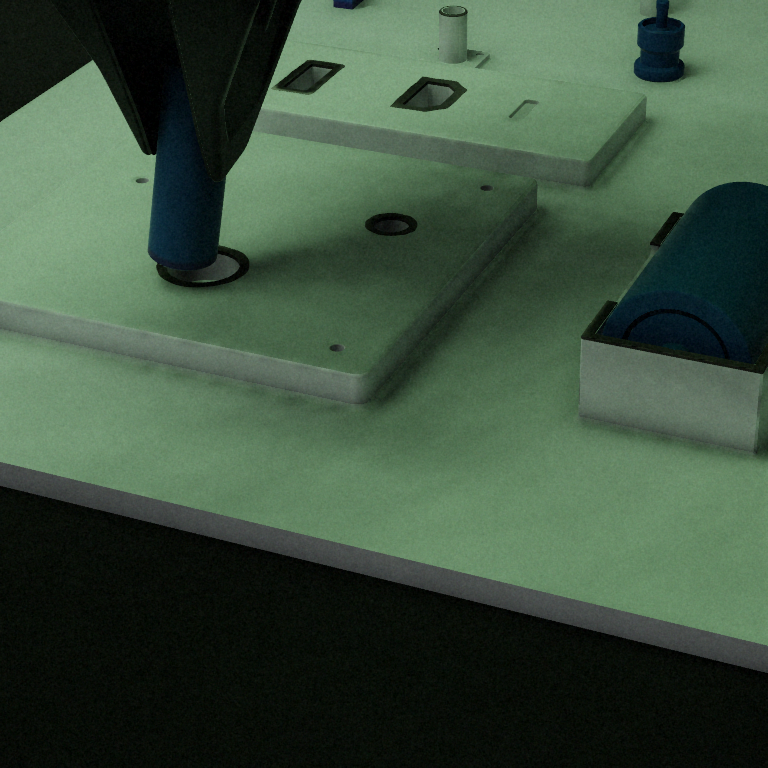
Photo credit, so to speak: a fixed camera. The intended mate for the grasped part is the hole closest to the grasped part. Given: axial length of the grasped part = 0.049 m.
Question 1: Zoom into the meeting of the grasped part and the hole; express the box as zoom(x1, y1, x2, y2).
zoom(0, 110, 260, 370)
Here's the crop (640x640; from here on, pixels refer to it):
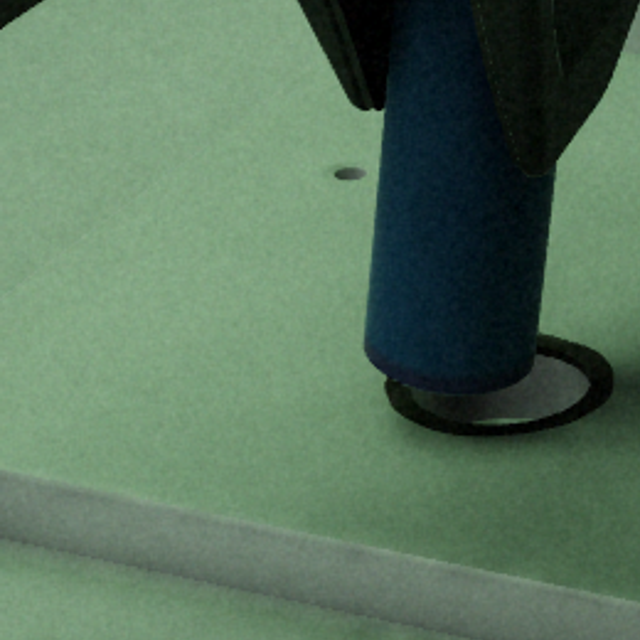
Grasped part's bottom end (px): x=448, y=355
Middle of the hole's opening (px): x=500, y=383
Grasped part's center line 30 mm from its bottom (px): x=478, y=68
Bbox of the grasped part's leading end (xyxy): [362, 312, 533, 399]
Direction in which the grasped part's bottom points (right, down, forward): [-0.14, 0.83, 0.54]
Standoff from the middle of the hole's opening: 6.4 mm
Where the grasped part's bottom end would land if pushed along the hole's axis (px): x=452, y=416
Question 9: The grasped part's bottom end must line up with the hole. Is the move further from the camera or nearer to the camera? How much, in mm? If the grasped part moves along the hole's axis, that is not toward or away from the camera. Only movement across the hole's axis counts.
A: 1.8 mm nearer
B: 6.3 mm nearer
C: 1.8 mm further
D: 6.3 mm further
D
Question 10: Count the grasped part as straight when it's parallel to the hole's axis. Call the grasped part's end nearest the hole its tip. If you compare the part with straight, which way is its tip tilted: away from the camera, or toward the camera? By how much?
Away from the camera, 4 degrees
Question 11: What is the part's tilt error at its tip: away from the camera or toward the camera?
The tip is off by 4° away from the camera.
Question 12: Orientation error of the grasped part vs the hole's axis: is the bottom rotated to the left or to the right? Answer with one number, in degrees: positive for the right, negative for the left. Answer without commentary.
-8
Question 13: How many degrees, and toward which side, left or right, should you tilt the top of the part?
8 degrees, left
